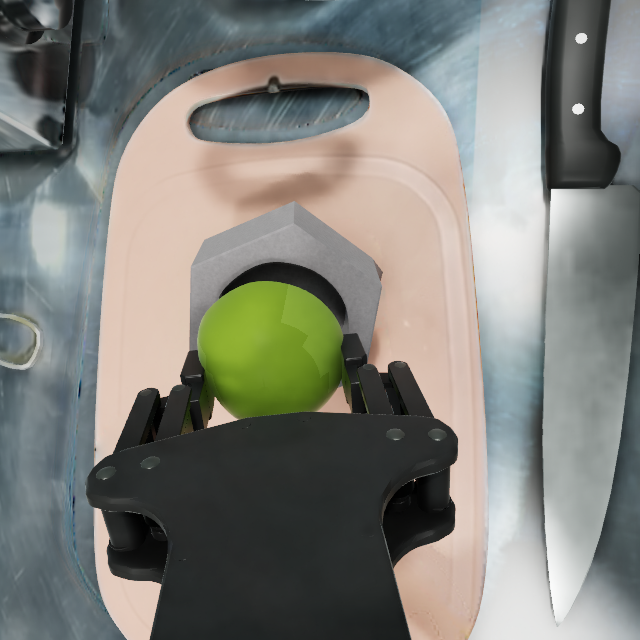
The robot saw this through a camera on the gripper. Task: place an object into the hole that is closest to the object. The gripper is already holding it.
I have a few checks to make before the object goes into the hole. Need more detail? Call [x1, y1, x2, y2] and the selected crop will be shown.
[130, 160, 440, 470]
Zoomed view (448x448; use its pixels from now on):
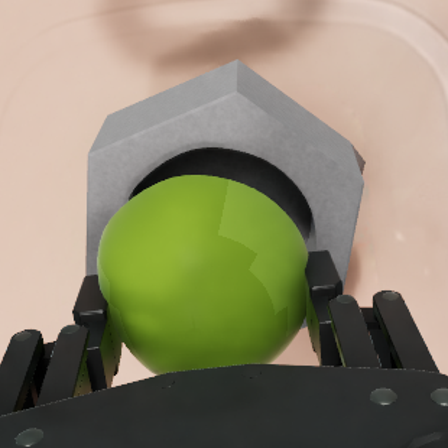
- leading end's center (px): (205, 275)
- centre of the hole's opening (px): (220, 240)
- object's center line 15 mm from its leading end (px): (202, 306)
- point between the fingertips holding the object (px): (210, 297)
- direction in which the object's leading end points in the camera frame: [-0.03, -0.43, 0.90]
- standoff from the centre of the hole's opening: 24 mm
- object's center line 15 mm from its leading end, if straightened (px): (202, 307)
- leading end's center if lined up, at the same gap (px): (217, 284)
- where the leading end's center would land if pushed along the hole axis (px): (209, 232)
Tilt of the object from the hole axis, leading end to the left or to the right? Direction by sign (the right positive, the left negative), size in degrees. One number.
0
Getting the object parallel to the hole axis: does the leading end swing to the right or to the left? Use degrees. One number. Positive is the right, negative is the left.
0
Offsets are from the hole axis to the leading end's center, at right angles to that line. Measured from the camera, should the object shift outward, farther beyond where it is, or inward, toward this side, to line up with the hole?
Outward
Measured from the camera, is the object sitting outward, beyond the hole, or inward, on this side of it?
Inward
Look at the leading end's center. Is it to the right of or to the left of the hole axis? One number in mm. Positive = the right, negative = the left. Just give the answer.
-3
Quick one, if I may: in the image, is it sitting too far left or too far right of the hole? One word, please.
left
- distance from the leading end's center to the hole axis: 4 mm
